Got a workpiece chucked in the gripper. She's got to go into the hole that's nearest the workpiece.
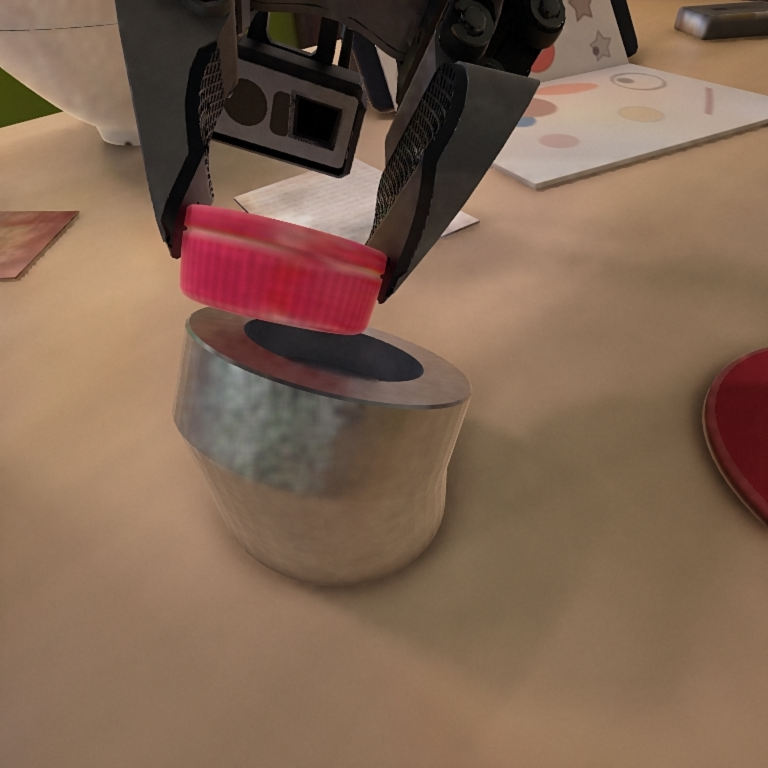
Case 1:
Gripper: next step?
Swing the workpiece's back end 8° toward the viewer, pivoting on its leading end. Move the workpiece 14.5 mm to the right and 4.6 mm away from the viewer. Then guide it straight in.
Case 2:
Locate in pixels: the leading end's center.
[275, 315]
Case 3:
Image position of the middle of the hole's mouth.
[336, 346]
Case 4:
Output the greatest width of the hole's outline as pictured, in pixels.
185 px
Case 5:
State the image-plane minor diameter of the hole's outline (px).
47 px
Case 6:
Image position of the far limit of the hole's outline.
[336, 326]
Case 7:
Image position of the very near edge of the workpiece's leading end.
[266, 322]
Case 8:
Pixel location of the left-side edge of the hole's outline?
[244, 324]
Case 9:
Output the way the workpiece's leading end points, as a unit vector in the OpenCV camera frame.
[-0.23, 0.96, 0.16]
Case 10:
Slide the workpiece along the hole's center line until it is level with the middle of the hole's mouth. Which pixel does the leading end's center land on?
[271, 336]
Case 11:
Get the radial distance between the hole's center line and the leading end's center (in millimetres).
15.2 mm
